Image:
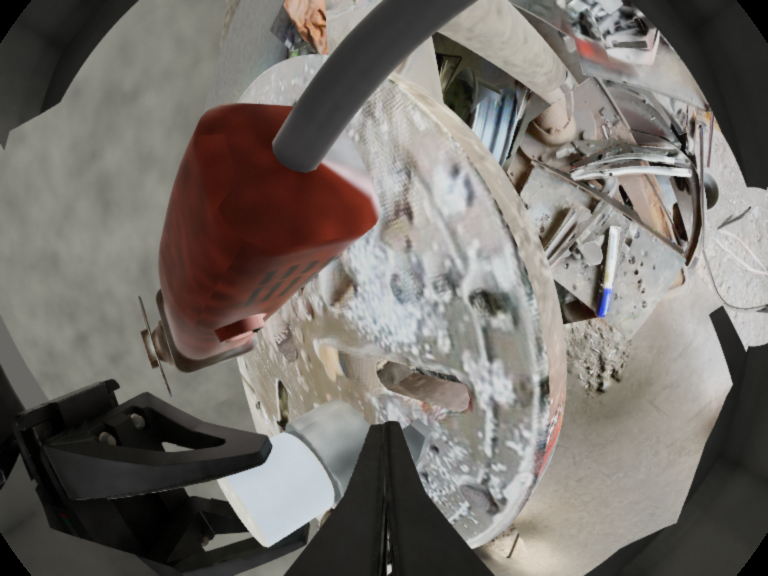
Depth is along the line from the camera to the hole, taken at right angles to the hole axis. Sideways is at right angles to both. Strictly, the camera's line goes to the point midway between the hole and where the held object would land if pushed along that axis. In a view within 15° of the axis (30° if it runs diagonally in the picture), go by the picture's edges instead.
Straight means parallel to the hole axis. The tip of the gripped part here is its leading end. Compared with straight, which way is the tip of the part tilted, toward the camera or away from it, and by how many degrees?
Away from the camera, 8°
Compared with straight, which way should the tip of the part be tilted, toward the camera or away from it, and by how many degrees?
Toward the camera, 8°
